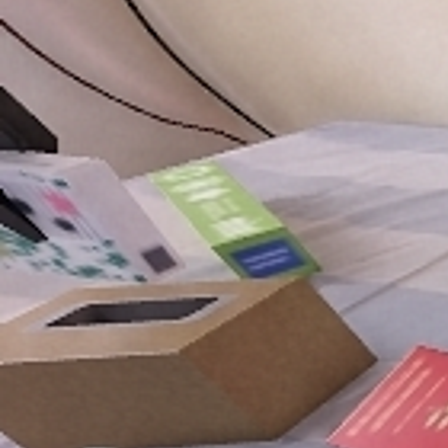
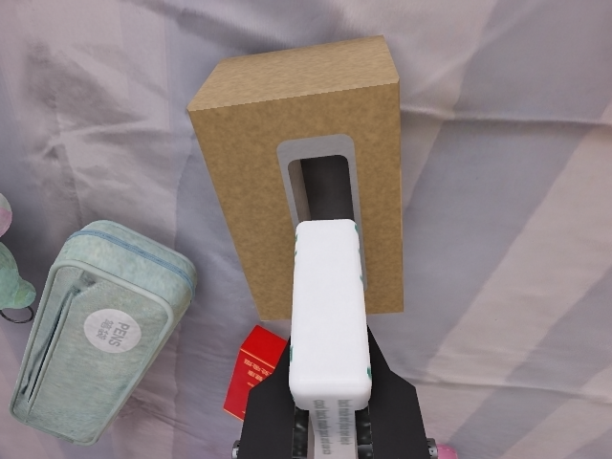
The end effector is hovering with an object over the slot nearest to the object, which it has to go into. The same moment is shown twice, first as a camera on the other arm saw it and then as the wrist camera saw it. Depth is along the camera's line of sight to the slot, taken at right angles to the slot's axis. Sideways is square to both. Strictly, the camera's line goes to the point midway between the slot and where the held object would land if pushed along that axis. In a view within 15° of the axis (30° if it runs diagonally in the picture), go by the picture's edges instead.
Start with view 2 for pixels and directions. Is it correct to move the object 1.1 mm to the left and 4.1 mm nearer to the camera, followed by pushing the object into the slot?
Not yet. Swing the object's back end 9° nearer to the camera, pivoting on its leading end. Roll it 5° anticlockwise, as seen from its back end. Then make that move, and slide it straight in.
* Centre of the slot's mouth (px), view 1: (133, 311)
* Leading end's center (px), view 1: (100, 270)
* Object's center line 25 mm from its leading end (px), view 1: (54, 216)
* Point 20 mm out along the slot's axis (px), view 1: (90, 272)
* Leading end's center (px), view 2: (329, 274)
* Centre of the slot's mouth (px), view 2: (327, 227)
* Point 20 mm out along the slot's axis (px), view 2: (326, 264)
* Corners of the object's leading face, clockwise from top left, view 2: (296, 218), (355, 215), (354, 316), (310, 318)
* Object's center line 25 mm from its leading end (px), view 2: (331, 342)
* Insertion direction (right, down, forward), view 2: [0.05, -0.62, 0.78]
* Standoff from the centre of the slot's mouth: 20.6 mm
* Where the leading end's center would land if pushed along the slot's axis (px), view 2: (330, 236)
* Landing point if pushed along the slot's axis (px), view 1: (144, 310)
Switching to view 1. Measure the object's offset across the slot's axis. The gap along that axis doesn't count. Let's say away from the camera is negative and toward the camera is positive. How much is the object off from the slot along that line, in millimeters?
+3.1 mm
